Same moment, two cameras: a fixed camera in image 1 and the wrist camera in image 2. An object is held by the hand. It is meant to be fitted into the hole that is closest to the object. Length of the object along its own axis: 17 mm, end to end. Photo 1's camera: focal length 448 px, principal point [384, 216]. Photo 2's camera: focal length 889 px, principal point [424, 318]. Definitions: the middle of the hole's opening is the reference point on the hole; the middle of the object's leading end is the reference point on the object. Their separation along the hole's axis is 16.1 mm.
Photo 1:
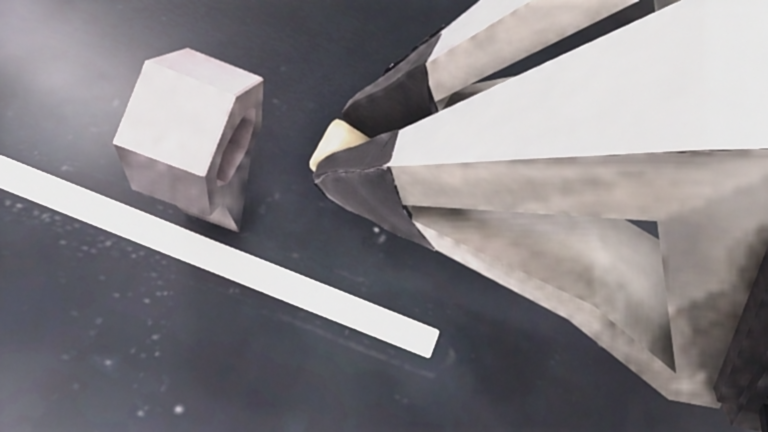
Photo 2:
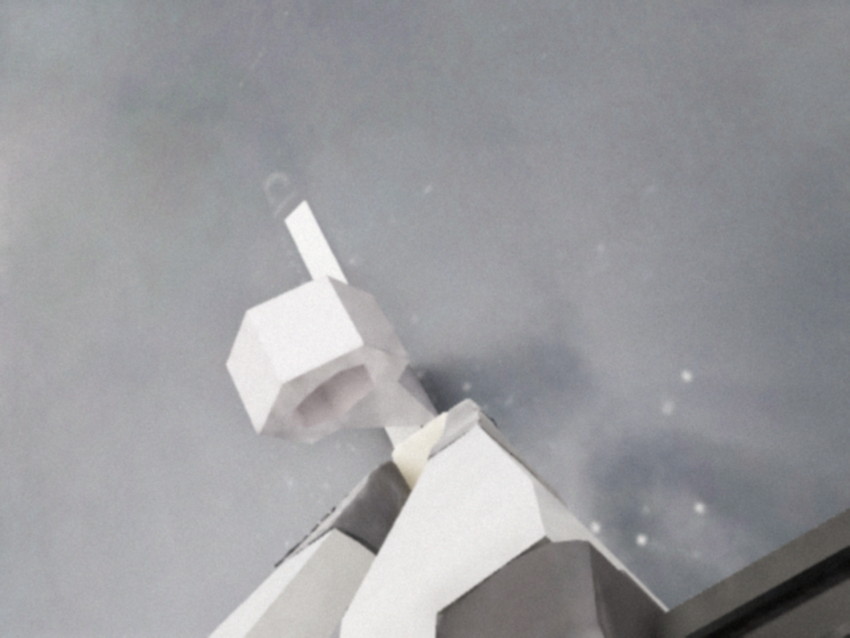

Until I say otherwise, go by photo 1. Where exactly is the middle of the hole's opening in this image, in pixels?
[237, 147]
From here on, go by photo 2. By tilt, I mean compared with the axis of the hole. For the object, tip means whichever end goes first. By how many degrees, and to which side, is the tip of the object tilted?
3° to the left
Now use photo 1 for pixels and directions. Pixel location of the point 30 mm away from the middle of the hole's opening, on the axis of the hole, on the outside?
[363, 195]
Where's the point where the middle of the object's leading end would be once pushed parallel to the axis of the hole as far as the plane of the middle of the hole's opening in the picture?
[258, 117]
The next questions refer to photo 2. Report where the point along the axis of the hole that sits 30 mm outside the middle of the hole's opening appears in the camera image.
[403, 528]
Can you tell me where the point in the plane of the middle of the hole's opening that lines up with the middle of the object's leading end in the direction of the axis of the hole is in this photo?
[385, 362]
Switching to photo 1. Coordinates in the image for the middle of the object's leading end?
[321, 141]
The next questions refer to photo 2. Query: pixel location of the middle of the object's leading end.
[423, 429]
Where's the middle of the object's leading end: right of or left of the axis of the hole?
right
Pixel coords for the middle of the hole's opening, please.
[335, 397]
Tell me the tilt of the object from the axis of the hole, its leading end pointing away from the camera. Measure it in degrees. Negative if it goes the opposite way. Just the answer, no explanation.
-13
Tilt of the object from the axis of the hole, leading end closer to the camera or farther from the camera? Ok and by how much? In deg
13° closer
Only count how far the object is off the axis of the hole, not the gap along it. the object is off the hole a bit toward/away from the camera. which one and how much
toward, 2.9 mm
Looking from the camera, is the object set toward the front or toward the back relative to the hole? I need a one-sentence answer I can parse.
It is set toward the front.
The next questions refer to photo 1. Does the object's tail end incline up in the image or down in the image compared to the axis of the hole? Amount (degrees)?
10° down
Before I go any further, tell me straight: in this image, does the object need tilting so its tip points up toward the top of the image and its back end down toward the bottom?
No
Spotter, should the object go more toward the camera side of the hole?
Yes
